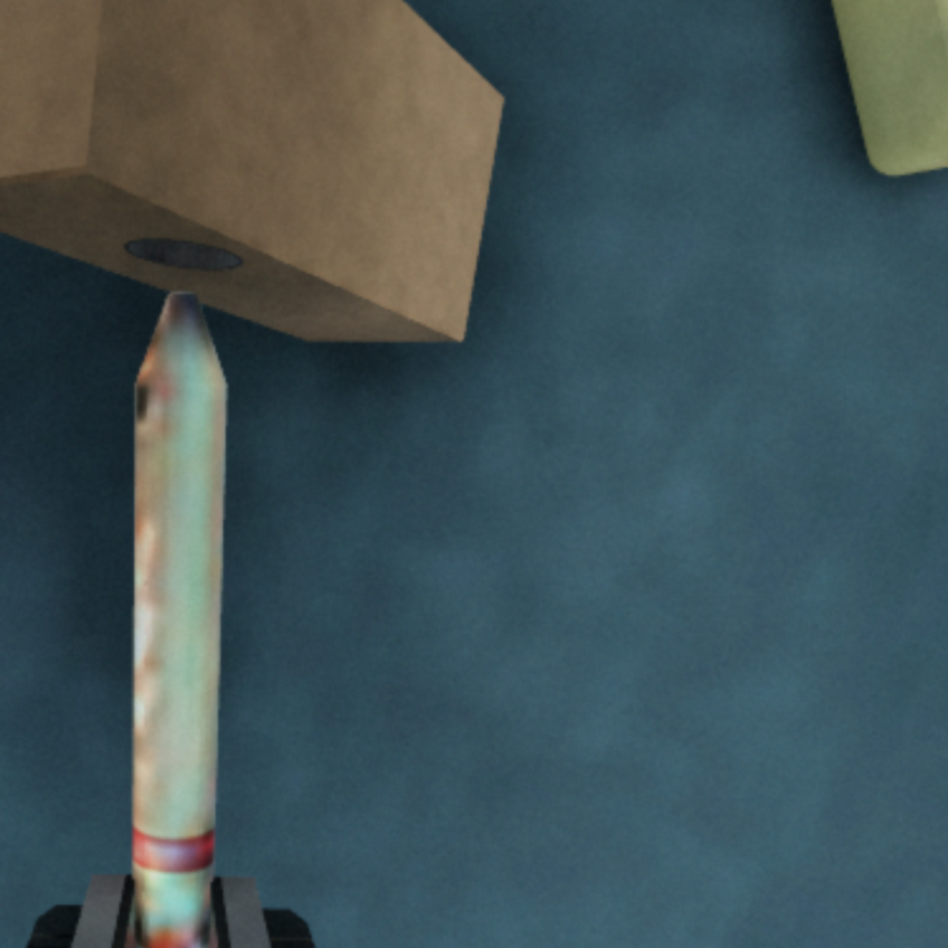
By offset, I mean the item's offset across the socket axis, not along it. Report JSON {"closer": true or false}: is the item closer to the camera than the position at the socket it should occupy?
{"closer": false}

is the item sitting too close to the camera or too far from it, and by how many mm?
too far from the camera, 2.6 mm

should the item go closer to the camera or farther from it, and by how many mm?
closer to the camera, 2.6 mm

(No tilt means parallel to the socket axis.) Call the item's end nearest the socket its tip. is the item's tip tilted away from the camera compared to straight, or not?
no

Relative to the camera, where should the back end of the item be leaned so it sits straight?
Toward the camera

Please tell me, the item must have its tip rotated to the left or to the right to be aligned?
To the right.

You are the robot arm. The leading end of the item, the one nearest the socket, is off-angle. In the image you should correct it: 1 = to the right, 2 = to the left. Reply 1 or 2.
1

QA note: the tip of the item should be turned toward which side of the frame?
Right
